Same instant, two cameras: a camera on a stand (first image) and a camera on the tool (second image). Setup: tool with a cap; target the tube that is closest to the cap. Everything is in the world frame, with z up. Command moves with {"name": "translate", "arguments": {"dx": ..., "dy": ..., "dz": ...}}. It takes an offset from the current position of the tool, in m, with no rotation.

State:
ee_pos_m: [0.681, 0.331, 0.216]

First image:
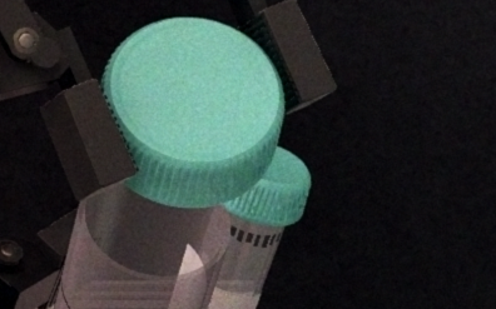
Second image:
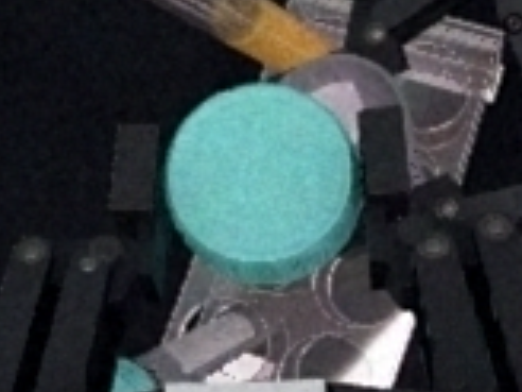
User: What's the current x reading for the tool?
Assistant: 0.681
